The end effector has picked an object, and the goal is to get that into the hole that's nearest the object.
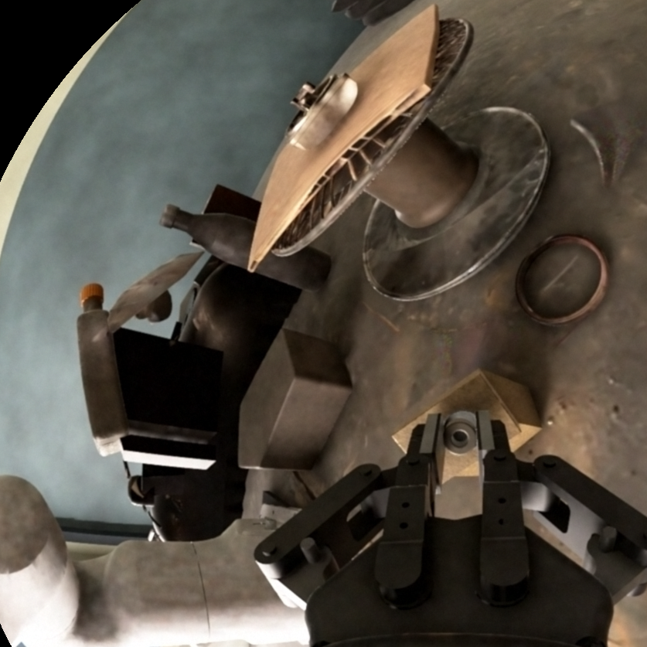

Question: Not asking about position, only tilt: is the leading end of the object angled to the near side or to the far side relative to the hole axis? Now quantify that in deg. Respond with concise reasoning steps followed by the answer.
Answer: If it were straight, the object would be seen about 20° from end-on
It's seen about 13° from end-on
Its rear end leans 20 - 13 = 7° to the near side, so its leading end points to the far side
Final answer: Far side, 7 degrees
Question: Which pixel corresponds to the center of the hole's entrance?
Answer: (463, 431)
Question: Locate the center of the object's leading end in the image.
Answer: (460, 434)
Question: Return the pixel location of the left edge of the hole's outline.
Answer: (443, 429)
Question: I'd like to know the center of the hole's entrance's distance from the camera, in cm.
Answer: 18.9 cm
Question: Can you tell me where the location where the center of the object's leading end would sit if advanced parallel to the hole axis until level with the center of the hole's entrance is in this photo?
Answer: (460, 431)
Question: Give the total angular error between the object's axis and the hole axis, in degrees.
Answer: 8 degrees
